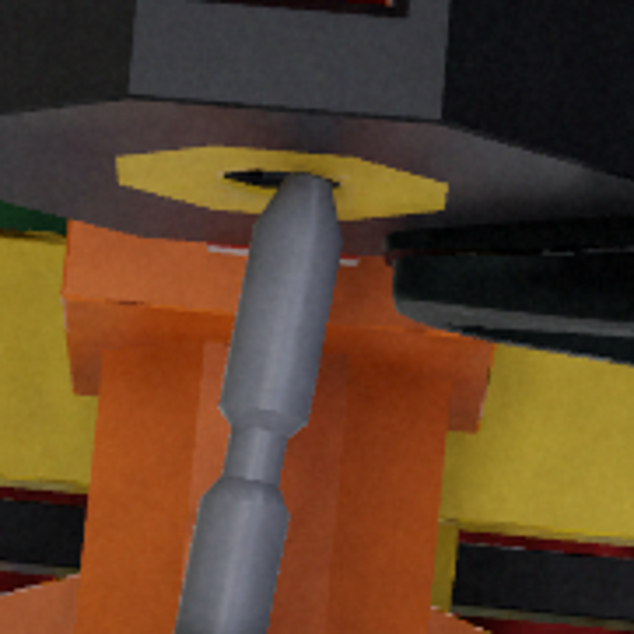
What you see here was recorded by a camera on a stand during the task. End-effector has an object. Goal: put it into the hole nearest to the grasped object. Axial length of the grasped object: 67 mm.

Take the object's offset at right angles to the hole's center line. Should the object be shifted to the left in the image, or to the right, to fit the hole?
It should be shifted to the left.

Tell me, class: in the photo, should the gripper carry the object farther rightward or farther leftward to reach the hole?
It should carry it farther leftward.

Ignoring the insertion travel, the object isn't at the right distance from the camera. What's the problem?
It's too close to the camera.

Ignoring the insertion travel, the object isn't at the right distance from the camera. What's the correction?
Move it farther from the camera.

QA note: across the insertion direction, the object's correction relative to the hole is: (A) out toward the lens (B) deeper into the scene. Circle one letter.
B

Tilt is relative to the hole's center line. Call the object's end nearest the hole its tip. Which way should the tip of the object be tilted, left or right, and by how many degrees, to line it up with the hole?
Left, 7 degrees

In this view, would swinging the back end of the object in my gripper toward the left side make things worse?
Yes
